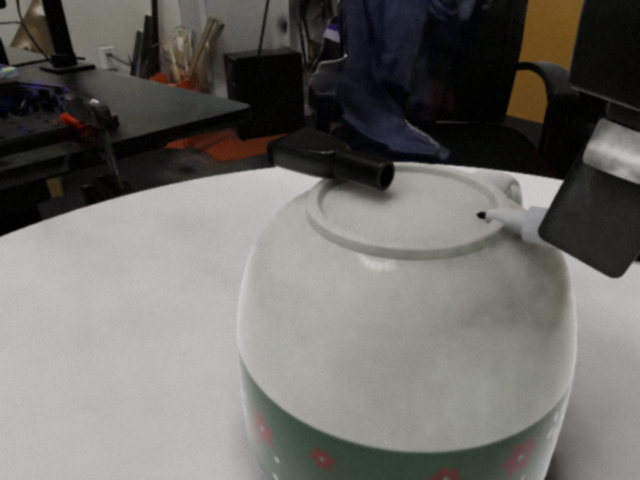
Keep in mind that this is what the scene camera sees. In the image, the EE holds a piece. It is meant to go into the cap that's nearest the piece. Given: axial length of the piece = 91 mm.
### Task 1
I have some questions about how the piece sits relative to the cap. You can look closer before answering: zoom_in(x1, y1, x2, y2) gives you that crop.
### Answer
zoom_in(300, 60, 560, 320)
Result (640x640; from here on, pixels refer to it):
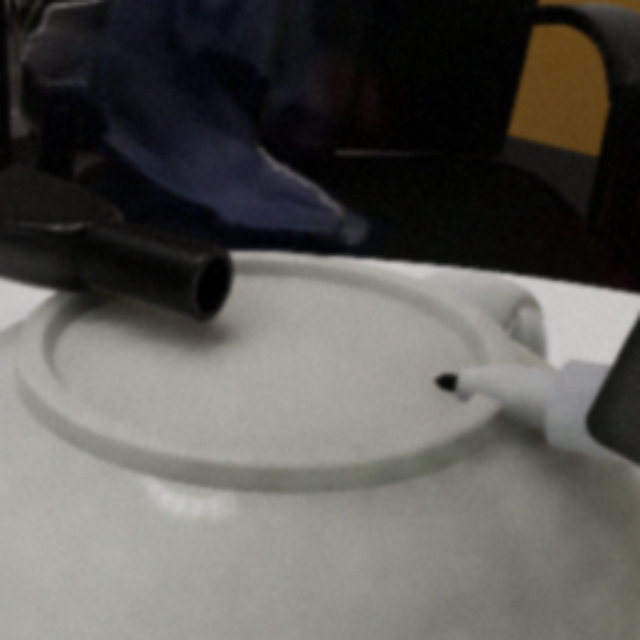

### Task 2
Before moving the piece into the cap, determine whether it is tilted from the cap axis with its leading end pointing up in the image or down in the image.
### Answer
Down

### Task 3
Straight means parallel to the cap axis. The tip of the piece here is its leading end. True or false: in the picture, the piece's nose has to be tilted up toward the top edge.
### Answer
True

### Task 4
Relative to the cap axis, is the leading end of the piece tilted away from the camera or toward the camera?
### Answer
Away

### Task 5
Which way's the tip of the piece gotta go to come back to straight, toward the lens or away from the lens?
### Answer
Toward

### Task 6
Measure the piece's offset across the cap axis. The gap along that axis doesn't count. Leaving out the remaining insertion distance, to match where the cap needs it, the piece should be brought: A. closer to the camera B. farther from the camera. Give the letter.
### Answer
A

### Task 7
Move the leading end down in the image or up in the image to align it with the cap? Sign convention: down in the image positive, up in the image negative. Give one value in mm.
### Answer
-3

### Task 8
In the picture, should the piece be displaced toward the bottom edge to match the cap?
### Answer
No

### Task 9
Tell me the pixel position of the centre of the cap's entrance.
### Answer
(212, 285)

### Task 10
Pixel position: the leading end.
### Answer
(432, 379)

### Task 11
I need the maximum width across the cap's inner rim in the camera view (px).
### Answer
58 px

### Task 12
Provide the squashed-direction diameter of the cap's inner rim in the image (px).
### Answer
29 px

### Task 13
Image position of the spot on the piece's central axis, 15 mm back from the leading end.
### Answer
(555, 401)

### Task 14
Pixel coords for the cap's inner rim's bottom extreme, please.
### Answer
(203, 313)

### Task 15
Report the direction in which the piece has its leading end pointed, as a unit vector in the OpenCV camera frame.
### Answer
[-0.71, -0.20, 0.67]

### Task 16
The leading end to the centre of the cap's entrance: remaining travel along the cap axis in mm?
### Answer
29 mm

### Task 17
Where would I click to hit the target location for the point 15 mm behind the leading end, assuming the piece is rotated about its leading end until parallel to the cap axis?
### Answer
(555, 416)

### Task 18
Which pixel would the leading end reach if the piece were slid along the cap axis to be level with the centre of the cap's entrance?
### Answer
(234, 318)
